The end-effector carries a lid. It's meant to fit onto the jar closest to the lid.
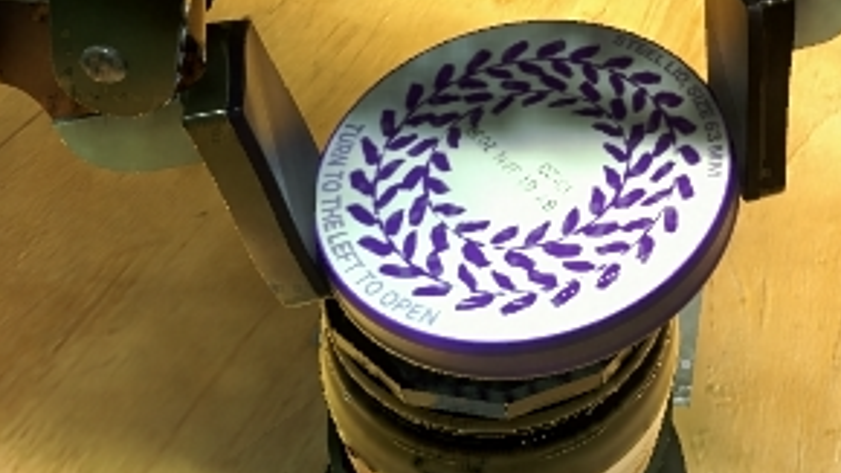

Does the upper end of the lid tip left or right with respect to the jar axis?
Left
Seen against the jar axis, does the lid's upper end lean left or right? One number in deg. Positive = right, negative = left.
-9
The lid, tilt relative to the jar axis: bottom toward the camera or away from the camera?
Toward
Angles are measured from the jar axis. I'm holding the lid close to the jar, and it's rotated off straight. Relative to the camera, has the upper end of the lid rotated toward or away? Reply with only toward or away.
away
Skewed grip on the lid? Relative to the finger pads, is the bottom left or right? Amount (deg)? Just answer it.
Left, 1 degree
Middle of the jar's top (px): [502, 236]
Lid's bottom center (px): [534, 187]
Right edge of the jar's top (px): [672, 228]
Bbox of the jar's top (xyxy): [318, 109, 671, 400]
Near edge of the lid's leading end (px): [541, 378]
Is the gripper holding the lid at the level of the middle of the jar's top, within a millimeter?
No
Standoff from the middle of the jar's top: 13.9 mm
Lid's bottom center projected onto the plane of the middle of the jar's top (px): [534, 234]
